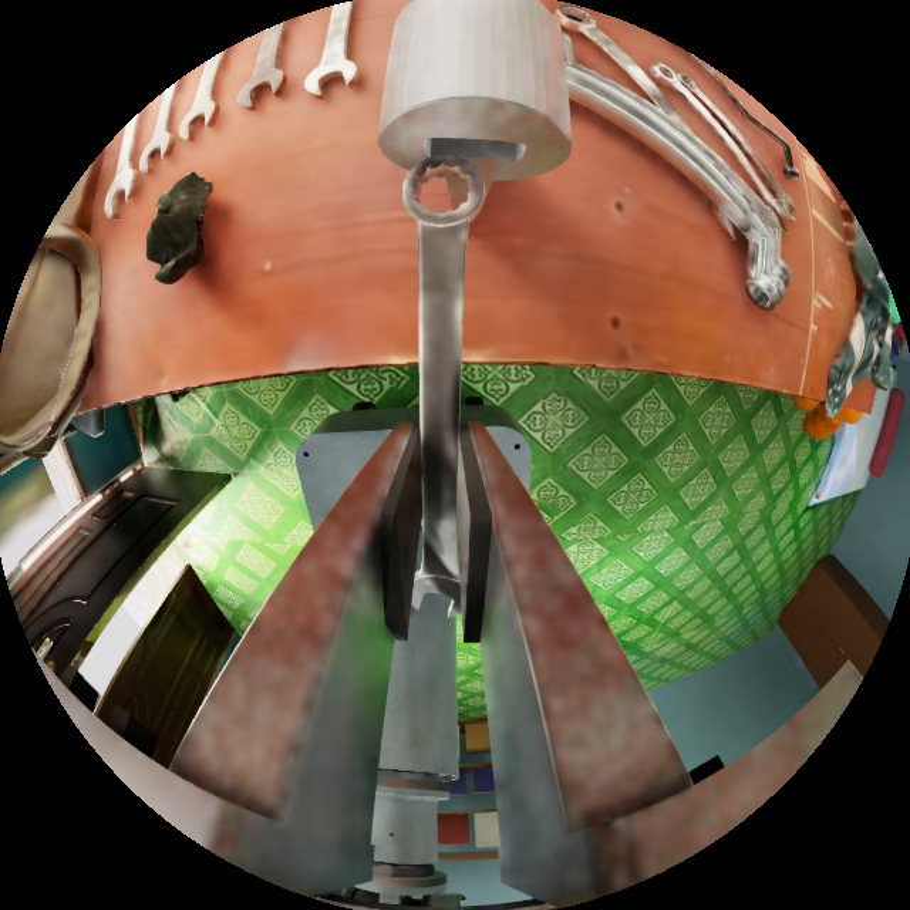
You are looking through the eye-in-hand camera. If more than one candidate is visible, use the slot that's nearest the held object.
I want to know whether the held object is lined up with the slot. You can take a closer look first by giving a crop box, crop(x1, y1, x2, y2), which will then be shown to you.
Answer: crop(270, 70, 620, 420)
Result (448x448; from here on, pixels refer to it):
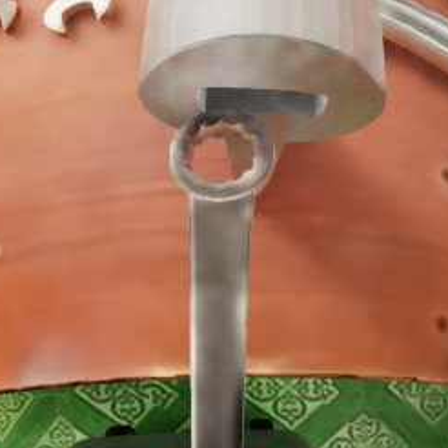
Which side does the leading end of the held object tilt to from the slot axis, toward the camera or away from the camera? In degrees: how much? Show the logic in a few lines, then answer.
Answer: If it were straight, the held object would be seen about 63° from end-on
It's seen about 64° from end-on
Its rear end leans 64 - 63 = 1° away from the camera, so its leading end points toward the camera
Answer: toward, 1 deg
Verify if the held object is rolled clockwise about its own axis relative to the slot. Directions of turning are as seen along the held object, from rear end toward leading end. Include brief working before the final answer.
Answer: Across its leading end, its midline runs from [196, 115] to [251, 113]
Matched to the slot, that would run from [196, 114] to [251, 115]
So it's rolled about 6° counterclockwise
Answer: no
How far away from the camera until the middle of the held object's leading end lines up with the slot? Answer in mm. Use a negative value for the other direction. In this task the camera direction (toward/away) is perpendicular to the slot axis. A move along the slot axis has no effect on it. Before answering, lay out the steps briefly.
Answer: Leading end at [223, 114], slot at [261, 101]
Gap along the axis ≈ 2.1 mm
Pushed straight in, it lands at [224, 105]
Its miss has a component of 5.3 px away from the camera
Scale that way ≈ 2.21 px/mm
Offset = 5.3 / 2.21 = 2.4 mm
Answer: -2.4
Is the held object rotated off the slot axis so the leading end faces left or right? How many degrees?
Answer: 0 deg
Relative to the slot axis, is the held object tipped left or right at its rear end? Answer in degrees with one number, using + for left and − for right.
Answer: 0
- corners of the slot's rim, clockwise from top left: [195, 87], [331, 96], [319, 118], [199, 112]
